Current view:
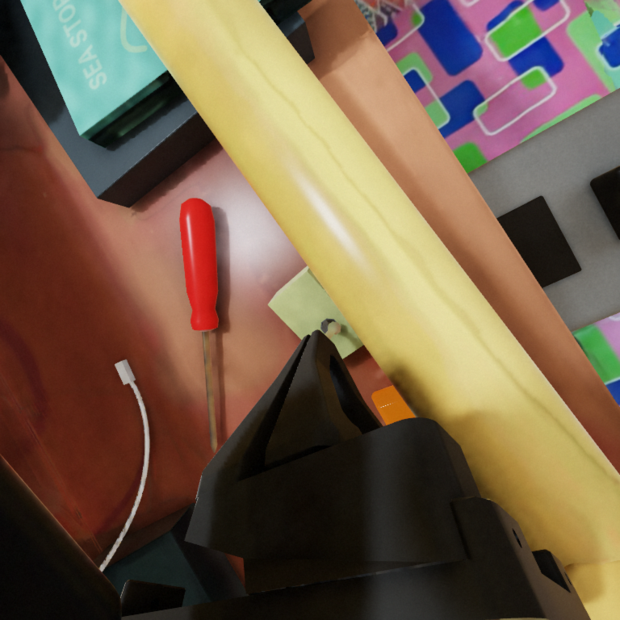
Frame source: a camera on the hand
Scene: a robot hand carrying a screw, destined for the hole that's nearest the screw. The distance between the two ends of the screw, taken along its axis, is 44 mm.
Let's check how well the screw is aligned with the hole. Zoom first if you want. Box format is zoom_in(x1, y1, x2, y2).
zoom_in(290, 280, 390, 380)
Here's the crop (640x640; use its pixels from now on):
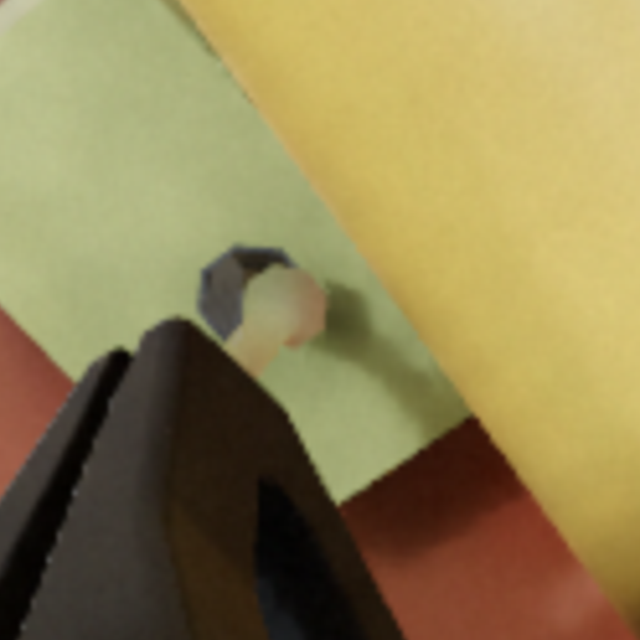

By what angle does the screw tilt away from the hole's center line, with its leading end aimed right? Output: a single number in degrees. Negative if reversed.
11

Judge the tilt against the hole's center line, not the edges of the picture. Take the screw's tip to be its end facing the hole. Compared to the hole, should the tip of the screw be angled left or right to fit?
Left.

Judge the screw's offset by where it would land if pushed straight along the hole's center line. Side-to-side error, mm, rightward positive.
3.1 mm

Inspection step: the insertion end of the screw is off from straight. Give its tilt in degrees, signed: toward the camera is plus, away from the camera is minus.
-7°

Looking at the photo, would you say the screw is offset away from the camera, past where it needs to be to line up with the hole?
No

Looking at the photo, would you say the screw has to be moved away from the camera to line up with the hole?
Yes

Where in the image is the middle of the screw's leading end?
[287, 302]

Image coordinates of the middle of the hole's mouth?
[254, 297]

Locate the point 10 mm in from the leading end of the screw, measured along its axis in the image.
[260, 336]

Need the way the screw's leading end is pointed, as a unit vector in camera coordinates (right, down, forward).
[0.31, -0.24, 0.92]

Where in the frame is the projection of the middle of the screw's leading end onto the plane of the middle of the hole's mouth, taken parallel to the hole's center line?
[290, 286]

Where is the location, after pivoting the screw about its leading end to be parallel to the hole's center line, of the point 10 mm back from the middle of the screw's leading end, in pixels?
[280, 353]
